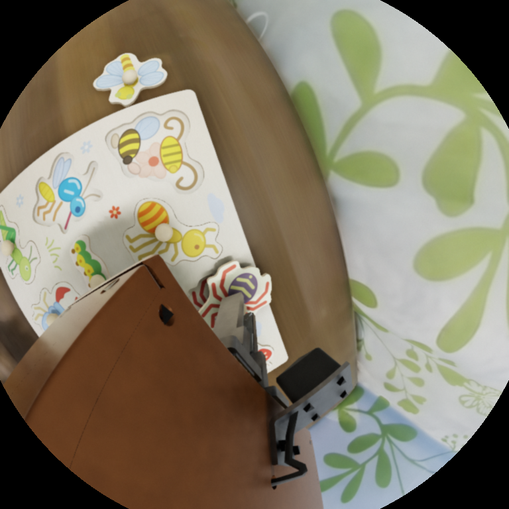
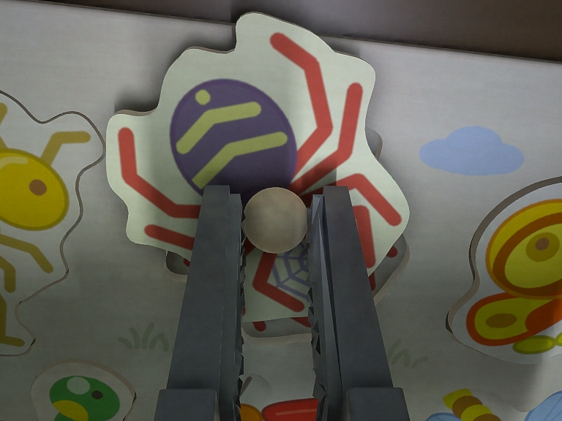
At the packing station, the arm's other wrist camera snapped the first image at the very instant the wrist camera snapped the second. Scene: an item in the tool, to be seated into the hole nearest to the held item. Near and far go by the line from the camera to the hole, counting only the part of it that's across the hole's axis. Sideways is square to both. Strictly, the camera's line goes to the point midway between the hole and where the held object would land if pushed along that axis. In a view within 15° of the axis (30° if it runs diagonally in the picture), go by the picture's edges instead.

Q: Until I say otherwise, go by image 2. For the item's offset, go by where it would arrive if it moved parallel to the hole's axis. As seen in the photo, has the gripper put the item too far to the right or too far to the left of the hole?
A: It has put it too far to the left.
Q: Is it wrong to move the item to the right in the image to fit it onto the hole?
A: No
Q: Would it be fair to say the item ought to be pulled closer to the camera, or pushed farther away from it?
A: pushed
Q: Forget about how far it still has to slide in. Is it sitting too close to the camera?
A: Yes
